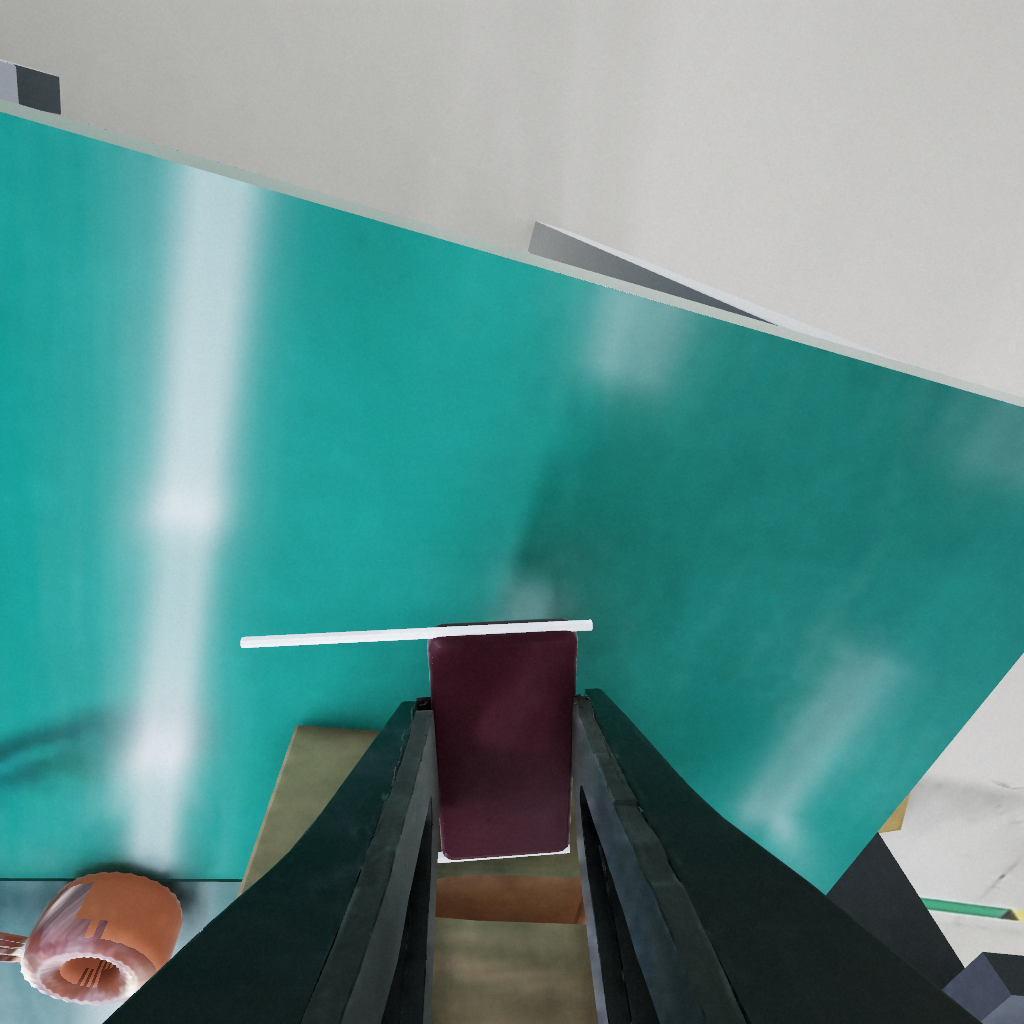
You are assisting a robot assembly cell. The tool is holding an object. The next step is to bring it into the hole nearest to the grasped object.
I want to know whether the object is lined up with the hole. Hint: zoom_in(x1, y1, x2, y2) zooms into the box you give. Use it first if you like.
zoom_in(80, 454, 650, 1024)
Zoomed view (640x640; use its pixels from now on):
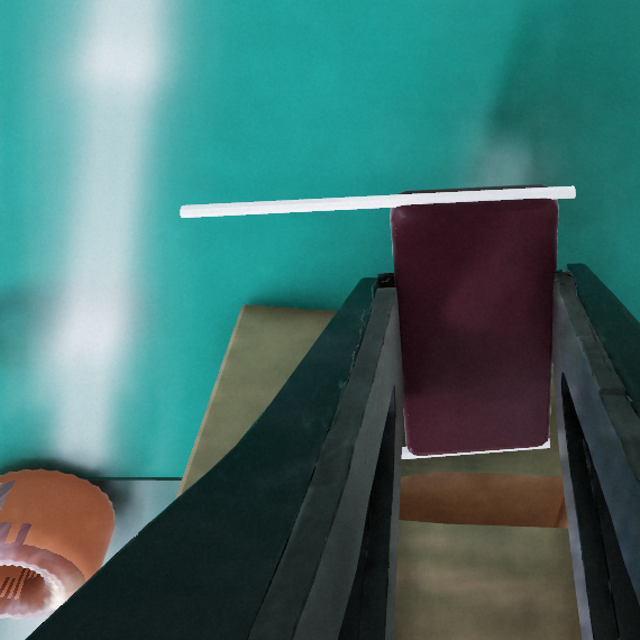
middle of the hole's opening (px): (434, 496)
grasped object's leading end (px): (401, 455)
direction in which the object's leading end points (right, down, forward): [0.02, 0.95, 0.31]

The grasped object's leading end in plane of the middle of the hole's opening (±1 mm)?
no
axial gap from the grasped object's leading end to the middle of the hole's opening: 11.7 mm
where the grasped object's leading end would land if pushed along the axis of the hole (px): (394, 502)
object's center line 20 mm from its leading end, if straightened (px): (414, 363)

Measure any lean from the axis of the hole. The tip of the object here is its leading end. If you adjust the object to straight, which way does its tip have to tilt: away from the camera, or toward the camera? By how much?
Away from the camera, 8 degrees

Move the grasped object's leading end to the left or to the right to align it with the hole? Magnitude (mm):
6.1 mm right

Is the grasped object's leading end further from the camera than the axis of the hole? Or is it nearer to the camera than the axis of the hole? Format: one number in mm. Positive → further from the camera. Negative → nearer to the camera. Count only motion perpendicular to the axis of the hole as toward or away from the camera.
-2.0

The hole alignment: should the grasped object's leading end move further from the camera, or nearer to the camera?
further

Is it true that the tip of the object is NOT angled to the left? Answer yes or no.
yes

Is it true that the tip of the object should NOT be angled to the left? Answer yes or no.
no
